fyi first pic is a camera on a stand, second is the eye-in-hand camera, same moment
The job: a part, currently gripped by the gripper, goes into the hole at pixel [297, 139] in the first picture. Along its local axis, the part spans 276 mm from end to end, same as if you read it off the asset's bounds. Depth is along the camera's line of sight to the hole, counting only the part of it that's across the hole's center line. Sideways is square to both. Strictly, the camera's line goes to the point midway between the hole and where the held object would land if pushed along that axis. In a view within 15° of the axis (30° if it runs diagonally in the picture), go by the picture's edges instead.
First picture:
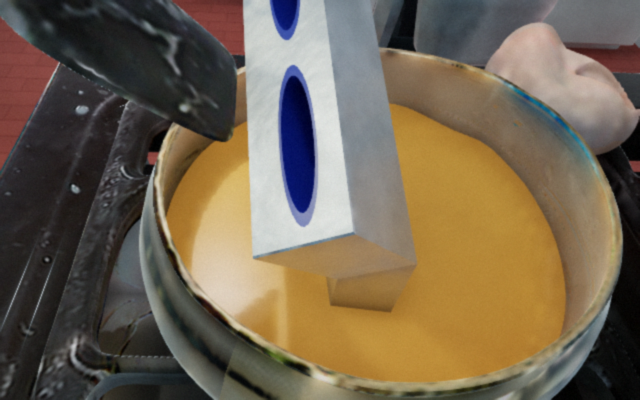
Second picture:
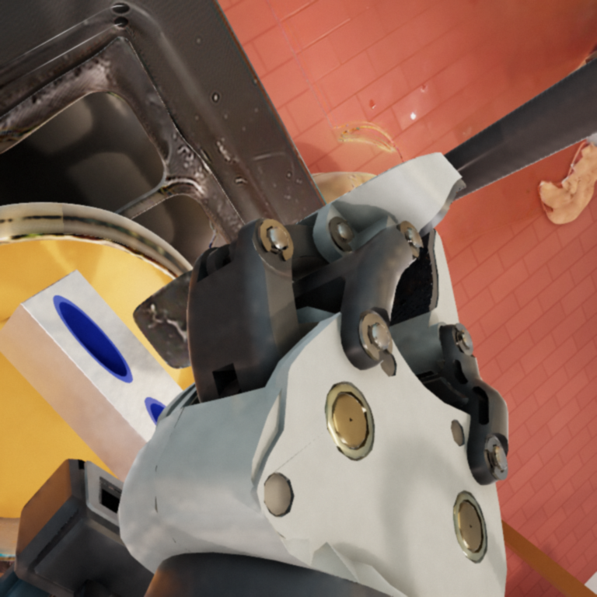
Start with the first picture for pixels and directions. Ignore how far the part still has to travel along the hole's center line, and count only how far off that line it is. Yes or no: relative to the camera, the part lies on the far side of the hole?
Yes
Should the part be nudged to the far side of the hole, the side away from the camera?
No
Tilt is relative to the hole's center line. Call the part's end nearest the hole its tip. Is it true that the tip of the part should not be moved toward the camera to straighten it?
Yes
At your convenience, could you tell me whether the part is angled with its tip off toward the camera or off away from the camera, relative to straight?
Toward
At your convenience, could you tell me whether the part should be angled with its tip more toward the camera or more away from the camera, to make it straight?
Away
